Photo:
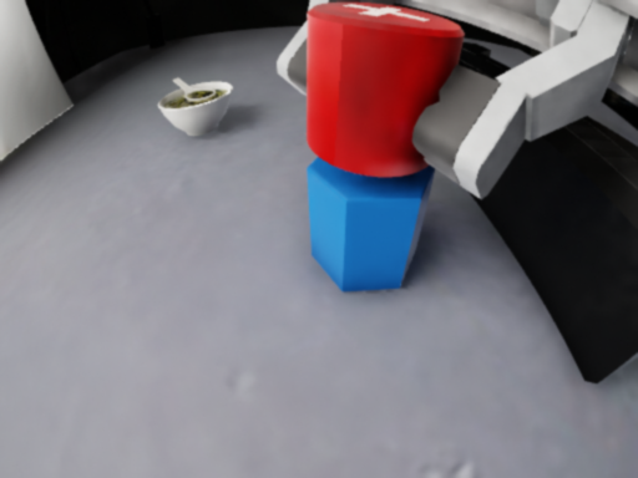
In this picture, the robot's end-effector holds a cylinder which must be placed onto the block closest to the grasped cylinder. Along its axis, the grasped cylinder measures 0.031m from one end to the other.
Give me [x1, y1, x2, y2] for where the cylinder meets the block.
[220, 0, 490, 270]
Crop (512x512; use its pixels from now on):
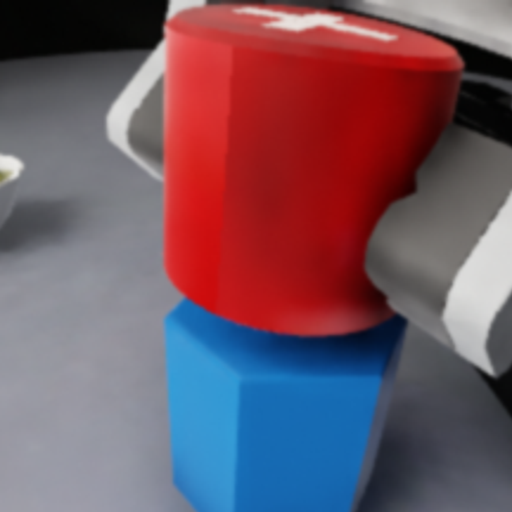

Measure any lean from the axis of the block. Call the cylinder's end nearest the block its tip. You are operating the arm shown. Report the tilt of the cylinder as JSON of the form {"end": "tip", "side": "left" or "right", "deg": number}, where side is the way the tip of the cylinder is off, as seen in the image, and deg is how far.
{"end": "tip", "side": "left", "deg": 3}

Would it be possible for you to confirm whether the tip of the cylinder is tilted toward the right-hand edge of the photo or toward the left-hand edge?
It is tilted toward the left-hand edge.

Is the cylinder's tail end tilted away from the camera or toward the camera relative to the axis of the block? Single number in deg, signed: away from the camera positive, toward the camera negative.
-3

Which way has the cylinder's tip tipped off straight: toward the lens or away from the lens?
Away from the lens, by 3°.

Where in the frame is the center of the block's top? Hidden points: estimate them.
(291,310)

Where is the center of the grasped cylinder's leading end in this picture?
(286,266)

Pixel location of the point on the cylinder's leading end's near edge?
(279,339)

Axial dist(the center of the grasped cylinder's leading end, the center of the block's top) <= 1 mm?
No

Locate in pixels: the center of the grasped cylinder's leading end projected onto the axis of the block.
(294,269)

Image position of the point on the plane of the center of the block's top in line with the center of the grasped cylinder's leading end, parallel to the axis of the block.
(283,307)
